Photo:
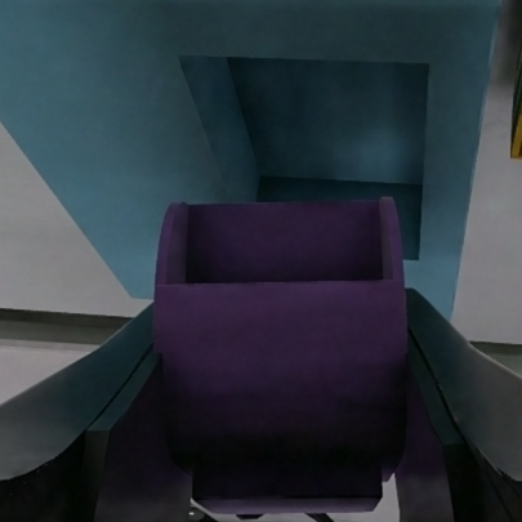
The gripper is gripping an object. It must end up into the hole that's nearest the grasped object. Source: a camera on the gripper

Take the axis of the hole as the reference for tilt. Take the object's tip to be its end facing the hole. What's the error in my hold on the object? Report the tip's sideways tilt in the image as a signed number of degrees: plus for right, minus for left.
-8°
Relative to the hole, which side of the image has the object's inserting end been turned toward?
Left
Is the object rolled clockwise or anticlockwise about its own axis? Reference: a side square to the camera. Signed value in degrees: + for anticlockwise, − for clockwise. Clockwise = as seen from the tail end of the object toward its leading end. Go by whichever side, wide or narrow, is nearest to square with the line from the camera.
2
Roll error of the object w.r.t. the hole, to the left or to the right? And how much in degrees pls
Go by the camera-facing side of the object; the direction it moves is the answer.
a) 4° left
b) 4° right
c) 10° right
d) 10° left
b
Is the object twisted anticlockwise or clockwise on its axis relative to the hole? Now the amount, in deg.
clockwise, 4°
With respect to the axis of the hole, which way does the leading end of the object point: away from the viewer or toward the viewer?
toward
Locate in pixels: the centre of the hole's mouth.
(319, 176)
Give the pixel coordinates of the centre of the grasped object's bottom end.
(287, 238)
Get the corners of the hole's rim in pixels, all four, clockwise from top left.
(176, 55), (429, 63), (419, 260), (248, 249)
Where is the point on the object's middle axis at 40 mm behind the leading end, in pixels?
(289, 485)
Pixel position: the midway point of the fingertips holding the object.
(287, 284)
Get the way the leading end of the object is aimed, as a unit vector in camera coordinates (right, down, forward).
[-0.01, -0.92, 0.40]
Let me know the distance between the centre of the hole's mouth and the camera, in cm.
15.2 cm
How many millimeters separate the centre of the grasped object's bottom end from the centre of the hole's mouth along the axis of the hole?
13 mm
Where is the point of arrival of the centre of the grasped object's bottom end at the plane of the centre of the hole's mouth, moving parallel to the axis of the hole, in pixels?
(296, 173)
